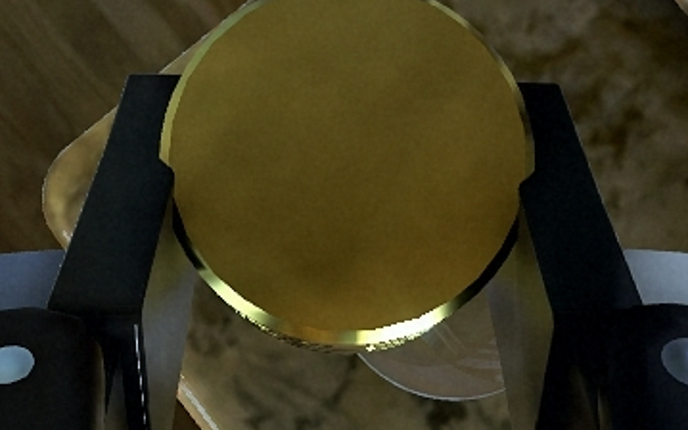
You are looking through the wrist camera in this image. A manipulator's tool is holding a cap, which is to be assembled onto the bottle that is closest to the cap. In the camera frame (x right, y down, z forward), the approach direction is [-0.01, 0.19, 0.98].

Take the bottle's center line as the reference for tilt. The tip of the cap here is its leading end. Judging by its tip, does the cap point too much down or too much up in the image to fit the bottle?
down
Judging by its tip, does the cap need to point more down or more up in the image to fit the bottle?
up
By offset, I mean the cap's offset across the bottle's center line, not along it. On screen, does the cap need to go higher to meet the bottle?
No
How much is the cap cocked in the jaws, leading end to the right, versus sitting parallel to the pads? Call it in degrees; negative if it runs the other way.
0
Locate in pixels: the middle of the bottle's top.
(508, 263)
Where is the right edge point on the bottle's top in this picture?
(623, 263)
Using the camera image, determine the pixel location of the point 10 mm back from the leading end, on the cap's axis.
(346, 169)
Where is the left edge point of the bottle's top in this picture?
(393, 263)
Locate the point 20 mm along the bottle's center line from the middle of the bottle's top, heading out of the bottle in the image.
(534, 262)
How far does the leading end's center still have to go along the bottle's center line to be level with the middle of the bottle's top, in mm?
Unclear from nearly end-on: roughly 23 to 38 mm. A look from the side would help.
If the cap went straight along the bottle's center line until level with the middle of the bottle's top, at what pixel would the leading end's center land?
(346, 209)
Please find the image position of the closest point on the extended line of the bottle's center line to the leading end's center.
(556, 260)
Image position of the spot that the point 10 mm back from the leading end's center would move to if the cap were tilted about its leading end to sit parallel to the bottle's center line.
(344, 181)
